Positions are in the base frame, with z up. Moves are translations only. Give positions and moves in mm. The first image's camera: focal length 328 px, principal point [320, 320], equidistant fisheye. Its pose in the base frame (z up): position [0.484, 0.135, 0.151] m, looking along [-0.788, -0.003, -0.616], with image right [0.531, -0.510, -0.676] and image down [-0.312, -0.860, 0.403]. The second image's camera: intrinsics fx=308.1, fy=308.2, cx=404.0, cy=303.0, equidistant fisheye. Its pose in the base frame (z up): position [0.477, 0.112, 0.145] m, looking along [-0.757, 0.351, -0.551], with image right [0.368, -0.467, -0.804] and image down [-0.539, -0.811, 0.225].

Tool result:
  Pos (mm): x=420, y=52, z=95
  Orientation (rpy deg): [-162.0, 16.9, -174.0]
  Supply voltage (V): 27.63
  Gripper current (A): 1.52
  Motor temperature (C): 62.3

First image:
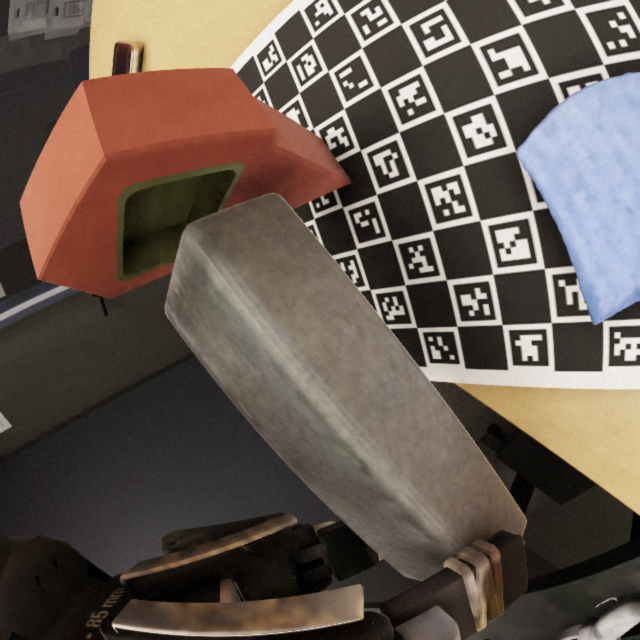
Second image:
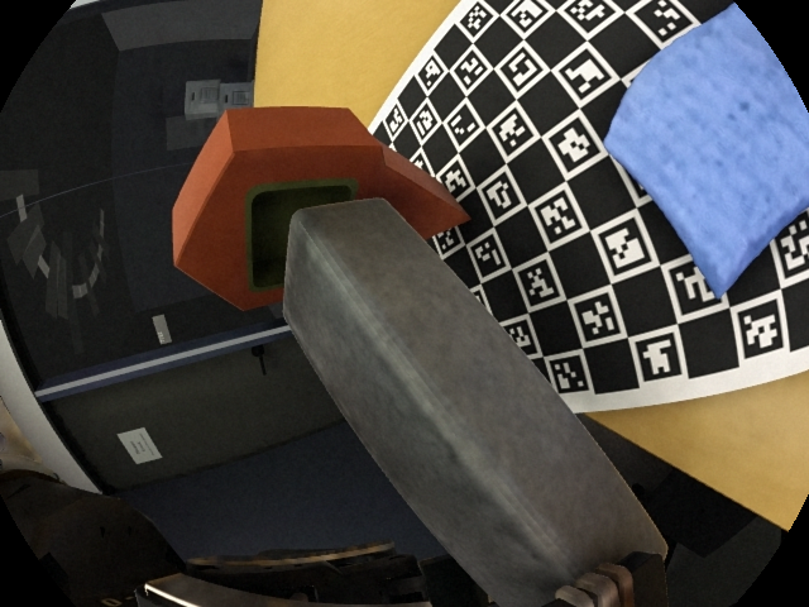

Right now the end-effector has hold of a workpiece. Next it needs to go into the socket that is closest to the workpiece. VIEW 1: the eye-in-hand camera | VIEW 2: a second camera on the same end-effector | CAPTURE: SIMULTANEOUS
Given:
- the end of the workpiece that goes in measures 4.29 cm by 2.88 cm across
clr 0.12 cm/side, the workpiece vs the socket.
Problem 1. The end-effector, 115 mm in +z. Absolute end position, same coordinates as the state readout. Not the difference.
x=420, y=52, z=210

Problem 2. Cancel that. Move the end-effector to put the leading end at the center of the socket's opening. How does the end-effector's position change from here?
x=-8, y=15, z=4
